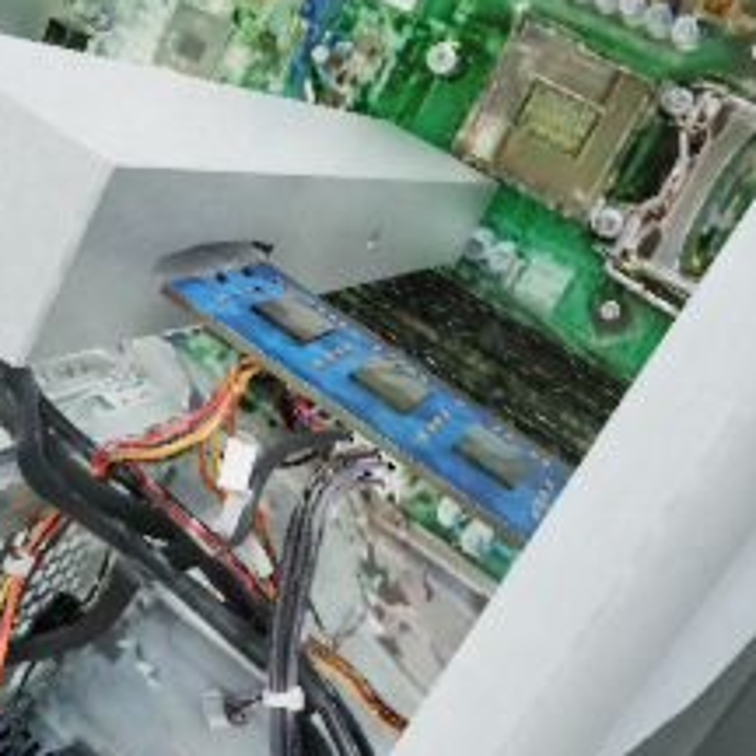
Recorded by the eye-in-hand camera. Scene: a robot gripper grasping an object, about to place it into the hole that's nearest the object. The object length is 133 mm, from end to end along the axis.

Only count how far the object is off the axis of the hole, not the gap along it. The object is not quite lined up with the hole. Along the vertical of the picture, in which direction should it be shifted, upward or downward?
Upward
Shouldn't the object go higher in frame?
Yes
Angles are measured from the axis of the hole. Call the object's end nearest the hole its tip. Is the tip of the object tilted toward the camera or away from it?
toward
